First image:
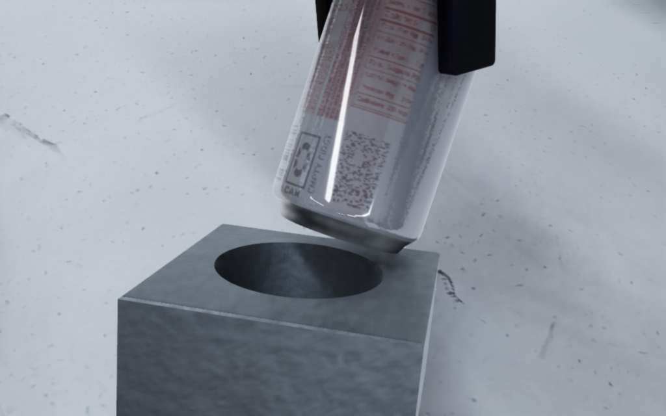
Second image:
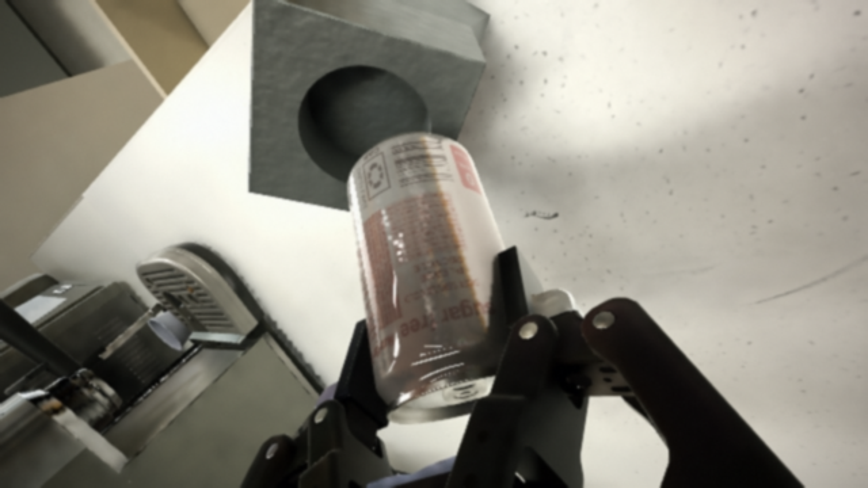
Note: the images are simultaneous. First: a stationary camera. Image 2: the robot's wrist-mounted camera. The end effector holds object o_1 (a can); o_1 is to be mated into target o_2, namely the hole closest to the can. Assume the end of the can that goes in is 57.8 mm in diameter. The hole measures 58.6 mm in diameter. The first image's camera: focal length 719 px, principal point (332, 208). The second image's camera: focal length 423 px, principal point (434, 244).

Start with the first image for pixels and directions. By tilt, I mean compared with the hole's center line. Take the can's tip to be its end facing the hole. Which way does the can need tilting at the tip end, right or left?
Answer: Right
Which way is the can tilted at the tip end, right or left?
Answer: Left
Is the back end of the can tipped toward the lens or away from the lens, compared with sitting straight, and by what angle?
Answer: Away from the lens, 11°
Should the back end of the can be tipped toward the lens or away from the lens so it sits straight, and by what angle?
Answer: Toward the lens, 11°
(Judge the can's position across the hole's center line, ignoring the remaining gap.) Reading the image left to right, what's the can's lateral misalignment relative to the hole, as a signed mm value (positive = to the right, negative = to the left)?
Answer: +13.2 mm
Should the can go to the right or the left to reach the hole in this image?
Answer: The left
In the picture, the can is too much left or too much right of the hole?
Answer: Too much right
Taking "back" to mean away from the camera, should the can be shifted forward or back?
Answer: forward
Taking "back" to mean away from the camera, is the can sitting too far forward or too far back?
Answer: too far back
